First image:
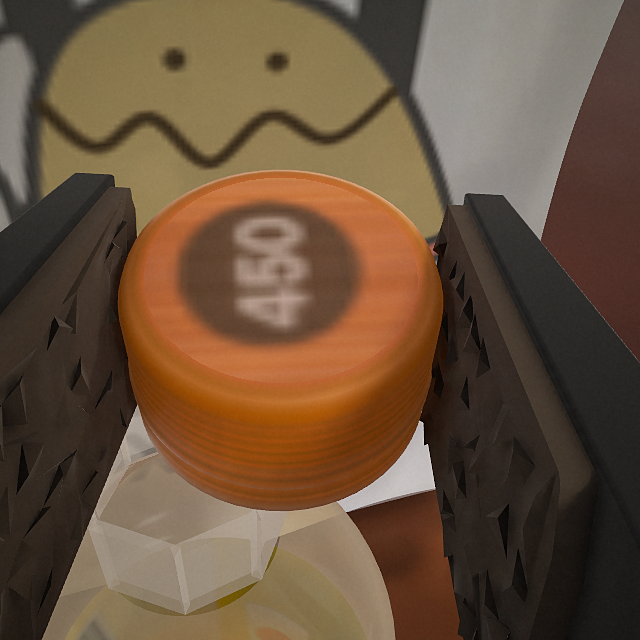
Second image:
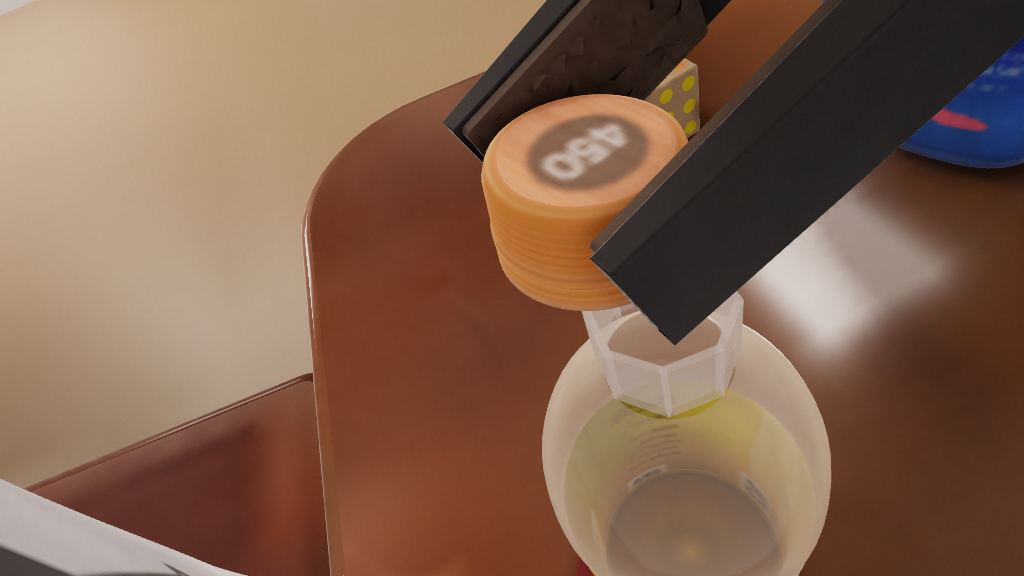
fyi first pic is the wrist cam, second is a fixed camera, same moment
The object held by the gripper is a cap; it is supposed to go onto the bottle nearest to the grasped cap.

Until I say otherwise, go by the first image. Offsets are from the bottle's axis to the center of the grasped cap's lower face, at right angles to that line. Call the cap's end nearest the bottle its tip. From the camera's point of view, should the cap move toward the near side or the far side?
Toward the near side.
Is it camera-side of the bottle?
No.
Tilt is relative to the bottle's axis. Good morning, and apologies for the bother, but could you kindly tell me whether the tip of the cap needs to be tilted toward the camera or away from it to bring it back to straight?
Toward
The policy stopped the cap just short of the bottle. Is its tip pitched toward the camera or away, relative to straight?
Its tip is pitched away from the camera.
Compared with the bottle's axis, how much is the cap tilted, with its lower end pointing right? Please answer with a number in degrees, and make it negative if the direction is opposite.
1
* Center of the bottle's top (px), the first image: (179, 452)
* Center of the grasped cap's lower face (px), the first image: (282, 380)
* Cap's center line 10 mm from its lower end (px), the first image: (282, 326)
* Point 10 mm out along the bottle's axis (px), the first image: (171, 401)
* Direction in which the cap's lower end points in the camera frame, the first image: [-0.04, 0.62, 0.79]
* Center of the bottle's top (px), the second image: (659, 305)
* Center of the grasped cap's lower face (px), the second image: (591, 238)
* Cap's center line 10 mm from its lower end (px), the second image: (587, 193)
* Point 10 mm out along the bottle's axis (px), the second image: (655, 268)
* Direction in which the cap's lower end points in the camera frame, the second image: [0.17, 0.65, 0.74]
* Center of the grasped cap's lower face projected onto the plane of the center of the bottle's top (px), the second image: (600, 277)
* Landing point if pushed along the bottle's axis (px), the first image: (281, 434)
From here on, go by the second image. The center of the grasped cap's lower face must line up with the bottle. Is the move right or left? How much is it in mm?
9.1 mm right
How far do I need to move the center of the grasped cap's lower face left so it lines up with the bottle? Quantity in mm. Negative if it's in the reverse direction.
-9.1
